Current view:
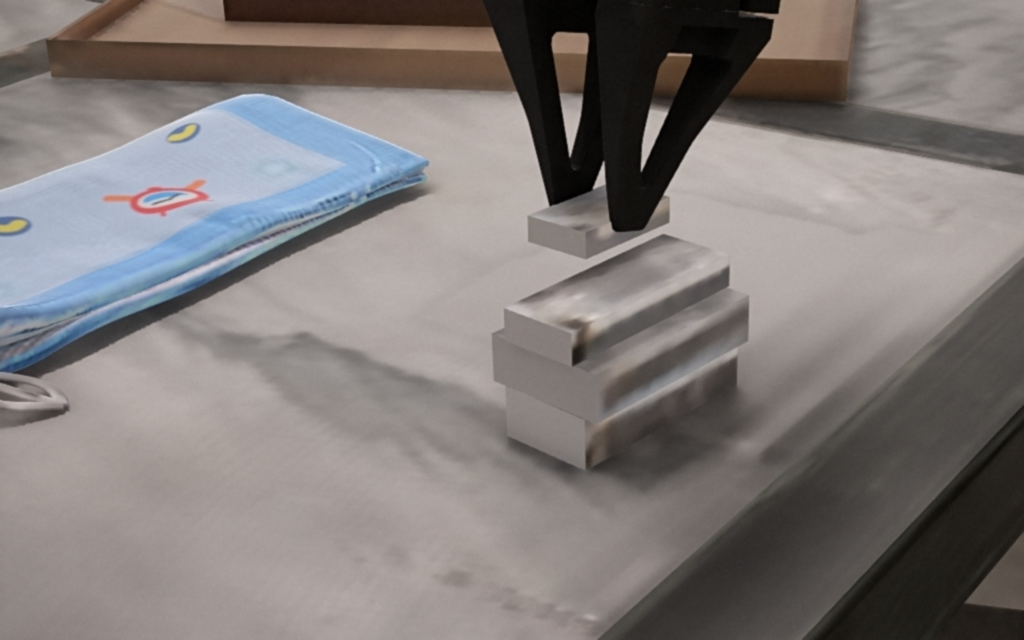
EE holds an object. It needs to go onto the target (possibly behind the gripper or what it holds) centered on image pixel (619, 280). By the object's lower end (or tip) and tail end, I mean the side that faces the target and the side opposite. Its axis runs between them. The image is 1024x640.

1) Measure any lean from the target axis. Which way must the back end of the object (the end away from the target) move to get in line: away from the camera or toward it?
Toward it

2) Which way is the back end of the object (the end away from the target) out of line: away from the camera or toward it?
Away from the camera

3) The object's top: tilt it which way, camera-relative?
Toward the camera.

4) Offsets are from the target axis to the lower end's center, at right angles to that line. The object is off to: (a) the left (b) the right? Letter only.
a

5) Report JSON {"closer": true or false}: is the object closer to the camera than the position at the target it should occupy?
{"closer": false}

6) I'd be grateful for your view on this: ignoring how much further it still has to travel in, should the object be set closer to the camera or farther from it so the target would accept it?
closer

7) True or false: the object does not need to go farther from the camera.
True
